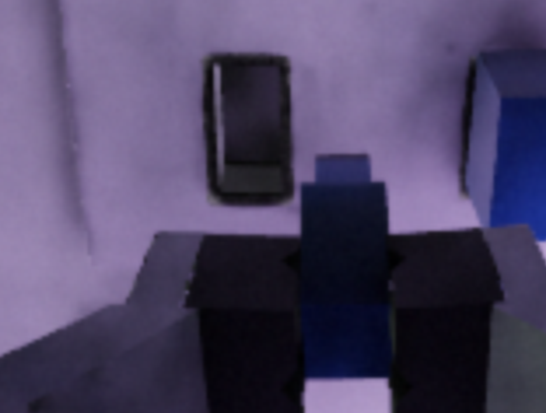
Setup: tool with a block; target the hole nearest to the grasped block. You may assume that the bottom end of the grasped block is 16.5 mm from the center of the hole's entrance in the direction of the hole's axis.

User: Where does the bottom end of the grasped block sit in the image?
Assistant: (345, 218)
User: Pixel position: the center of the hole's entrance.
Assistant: (247, 133)
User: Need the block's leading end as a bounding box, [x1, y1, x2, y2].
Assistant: [315, 152, 373, 278]
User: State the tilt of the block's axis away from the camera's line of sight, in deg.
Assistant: 29
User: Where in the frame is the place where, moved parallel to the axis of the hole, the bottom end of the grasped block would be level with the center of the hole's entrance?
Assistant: (340, 154)
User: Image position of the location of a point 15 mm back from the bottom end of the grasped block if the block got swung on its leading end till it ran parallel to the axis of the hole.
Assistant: (350, 292)
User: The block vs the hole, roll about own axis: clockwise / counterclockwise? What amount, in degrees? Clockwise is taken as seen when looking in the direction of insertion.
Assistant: 3° counterclockwise
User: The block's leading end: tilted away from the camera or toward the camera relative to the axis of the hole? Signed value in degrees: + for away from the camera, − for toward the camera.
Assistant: +4
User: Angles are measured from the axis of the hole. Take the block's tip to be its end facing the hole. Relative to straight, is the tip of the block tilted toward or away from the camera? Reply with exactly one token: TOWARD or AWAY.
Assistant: AWAY
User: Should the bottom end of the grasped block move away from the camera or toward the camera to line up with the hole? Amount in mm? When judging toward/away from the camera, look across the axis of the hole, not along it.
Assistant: 3 mm toward
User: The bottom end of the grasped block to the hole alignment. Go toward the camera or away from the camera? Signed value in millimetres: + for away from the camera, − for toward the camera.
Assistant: -3
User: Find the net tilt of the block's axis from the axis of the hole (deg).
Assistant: 4
